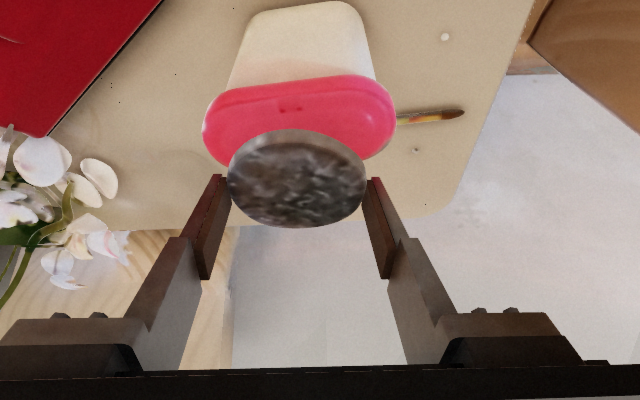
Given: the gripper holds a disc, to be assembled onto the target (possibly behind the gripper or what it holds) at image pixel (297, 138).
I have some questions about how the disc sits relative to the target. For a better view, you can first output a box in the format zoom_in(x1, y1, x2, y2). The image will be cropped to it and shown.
zoom_in(100, 0, 480, 380)
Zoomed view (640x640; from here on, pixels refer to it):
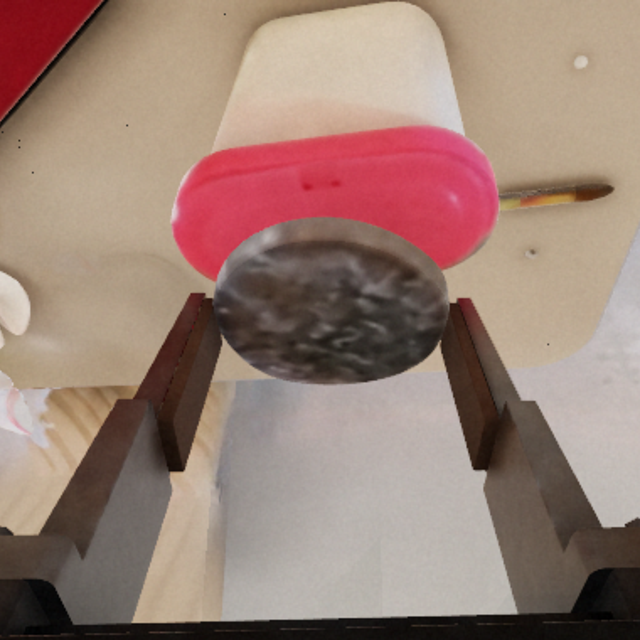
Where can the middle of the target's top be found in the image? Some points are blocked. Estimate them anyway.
(332, 232)
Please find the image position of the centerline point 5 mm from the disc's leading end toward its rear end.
(330, 318)
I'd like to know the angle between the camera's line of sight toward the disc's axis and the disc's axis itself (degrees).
53
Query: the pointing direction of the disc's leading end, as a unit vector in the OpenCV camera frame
[-0.02, -0.83, 0.56]
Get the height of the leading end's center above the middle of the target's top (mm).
30
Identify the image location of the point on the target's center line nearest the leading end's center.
(328, 304)
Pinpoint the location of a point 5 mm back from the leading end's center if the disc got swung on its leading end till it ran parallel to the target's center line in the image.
(330, 317)
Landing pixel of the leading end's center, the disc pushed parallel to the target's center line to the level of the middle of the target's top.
(333, 232)
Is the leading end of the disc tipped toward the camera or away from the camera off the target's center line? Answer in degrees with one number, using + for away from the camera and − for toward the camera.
-5
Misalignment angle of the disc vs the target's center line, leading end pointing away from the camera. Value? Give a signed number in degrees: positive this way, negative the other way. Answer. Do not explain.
-5
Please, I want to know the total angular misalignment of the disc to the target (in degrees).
5
